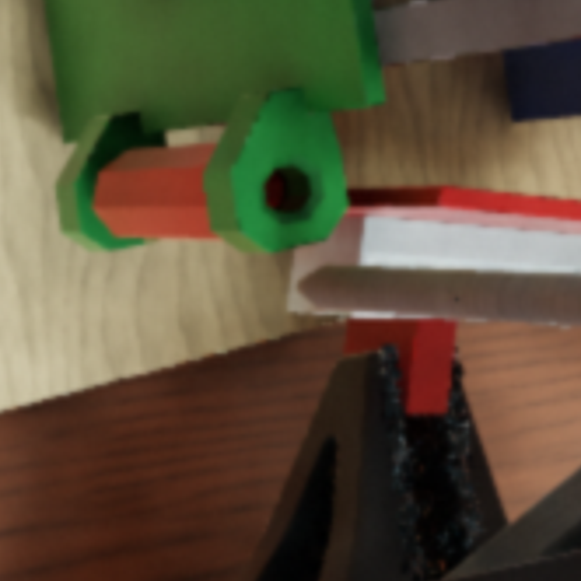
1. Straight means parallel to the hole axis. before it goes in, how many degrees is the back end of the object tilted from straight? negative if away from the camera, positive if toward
-9°
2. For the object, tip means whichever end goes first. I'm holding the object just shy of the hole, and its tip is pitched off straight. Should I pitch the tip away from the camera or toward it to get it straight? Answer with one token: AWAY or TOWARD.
AWAY
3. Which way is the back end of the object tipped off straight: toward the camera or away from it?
The back end is tipped away from the camera.
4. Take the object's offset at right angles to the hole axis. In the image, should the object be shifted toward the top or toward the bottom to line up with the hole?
Toward the top
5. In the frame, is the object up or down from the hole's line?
It's down from the line in the frame.
